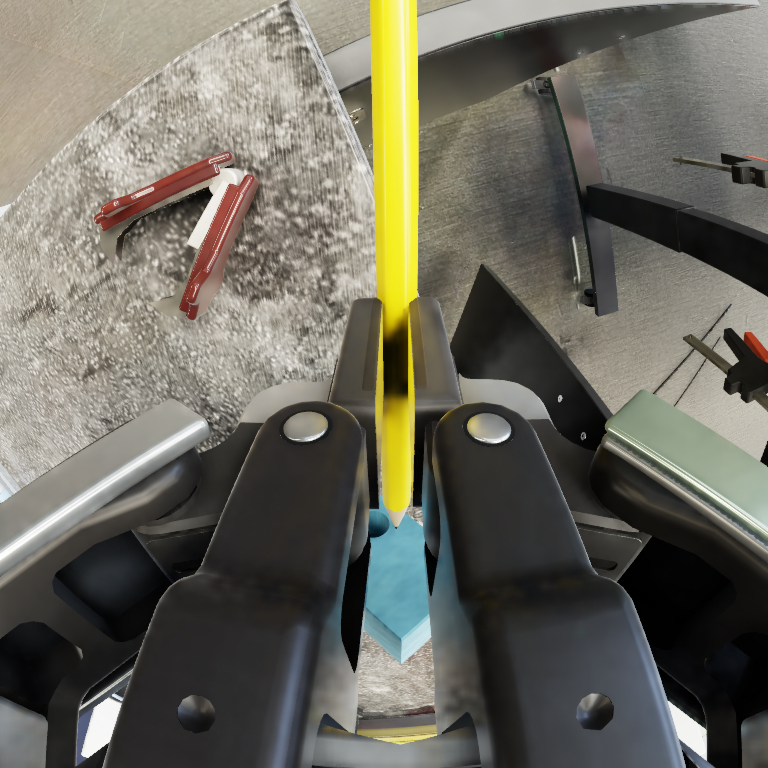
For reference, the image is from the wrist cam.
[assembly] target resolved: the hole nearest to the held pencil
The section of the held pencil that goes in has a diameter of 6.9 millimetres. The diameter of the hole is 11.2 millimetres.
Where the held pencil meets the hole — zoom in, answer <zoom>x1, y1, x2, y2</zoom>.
<zoom>300, 440, 440, 580</zoom>
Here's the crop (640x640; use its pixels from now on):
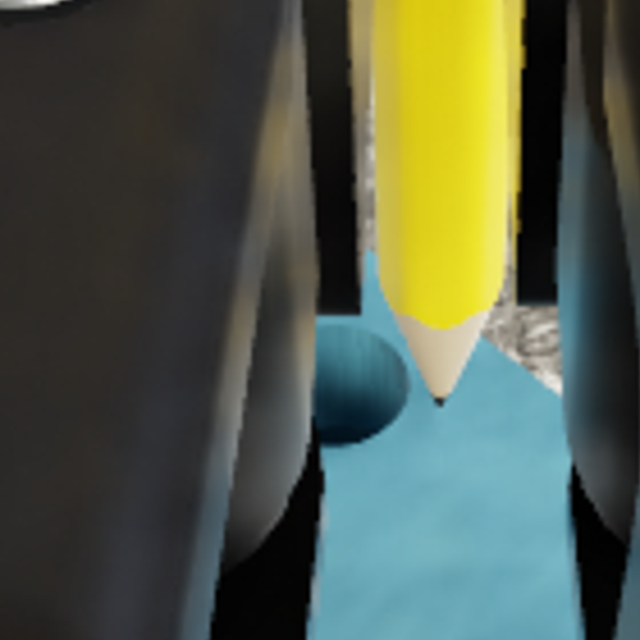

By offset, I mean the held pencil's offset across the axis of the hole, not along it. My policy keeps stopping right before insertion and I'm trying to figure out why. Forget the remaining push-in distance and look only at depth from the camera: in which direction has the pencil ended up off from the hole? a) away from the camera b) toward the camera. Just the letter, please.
b

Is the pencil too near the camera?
Yes

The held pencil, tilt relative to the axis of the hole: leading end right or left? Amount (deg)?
1 degree left

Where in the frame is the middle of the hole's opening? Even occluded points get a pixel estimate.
(330,384)

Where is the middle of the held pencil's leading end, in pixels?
(439,406)

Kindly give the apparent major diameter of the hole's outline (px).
158

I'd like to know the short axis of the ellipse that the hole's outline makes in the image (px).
122

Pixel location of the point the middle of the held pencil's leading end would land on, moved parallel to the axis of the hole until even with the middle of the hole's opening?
(439,410)

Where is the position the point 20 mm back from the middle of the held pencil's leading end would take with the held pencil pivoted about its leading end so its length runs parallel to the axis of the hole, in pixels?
(438,212)

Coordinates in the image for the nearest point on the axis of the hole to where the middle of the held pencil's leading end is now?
(330,380)
